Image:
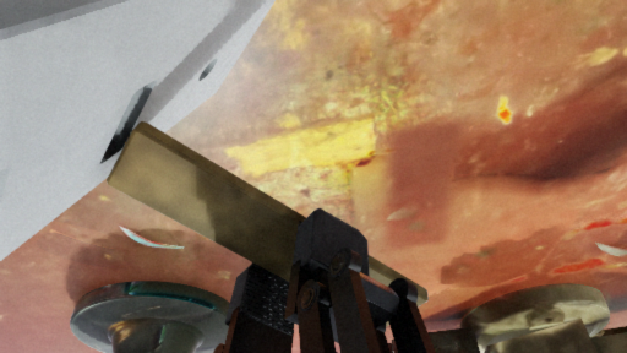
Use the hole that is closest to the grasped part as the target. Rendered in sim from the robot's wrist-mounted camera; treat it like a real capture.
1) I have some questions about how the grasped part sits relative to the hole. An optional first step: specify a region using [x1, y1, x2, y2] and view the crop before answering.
[0, 0, 310, 310]
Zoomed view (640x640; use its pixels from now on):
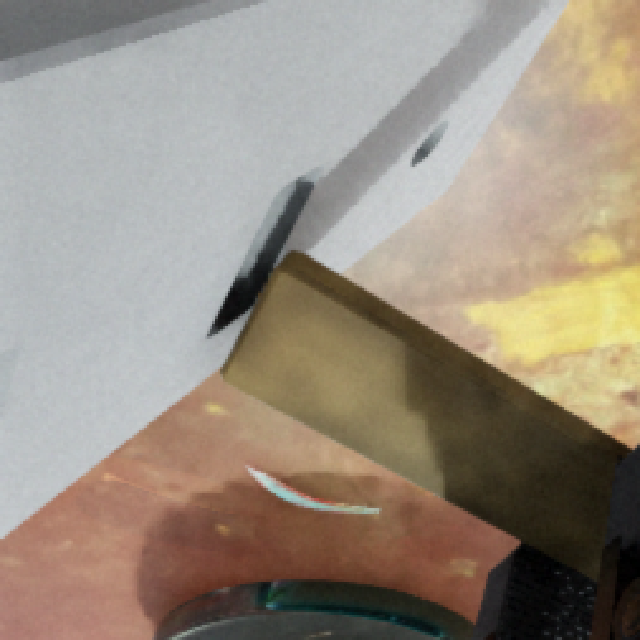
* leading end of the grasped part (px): (251, 314)
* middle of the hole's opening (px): (263, 255)
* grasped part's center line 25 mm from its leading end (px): (430, 415)
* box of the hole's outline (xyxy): [203, 160, 327, 343]
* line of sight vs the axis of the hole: 76°
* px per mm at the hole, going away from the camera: 2.2
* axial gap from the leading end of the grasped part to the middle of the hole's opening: 2.7 mm
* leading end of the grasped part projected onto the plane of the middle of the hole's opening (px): (233, 300)

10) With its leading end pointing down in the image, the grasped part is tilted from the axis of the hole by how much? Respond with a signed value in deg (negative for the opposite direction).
+8

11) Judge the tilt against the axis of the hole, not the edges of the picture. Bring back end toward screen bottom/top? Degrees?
Toward screen bottom, 8°

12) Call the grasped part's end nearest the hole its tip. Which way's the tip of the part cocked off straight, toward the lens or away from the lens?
Toward

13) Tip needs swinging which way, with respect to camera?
Away from the camera.

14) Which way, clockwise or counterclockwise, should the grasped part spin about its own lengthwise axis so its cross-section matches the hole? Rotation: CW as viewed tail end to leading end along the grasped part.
counterclockwise

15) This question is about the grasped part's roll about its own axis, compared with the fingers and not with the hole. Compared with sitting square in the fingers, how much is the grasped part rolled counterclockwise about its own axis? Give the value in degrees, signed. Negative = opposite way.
-2

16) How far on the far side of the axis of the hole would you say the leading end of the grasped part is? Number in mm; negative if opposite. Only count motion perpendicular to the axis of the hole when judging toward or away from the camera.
+3.9

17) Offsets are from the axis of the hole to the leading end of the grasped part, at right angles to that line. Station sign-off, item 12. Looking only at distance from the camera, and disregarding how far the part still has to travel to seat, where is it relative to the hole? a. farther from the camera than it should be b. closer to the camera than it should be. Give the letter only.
a
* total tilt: 12°
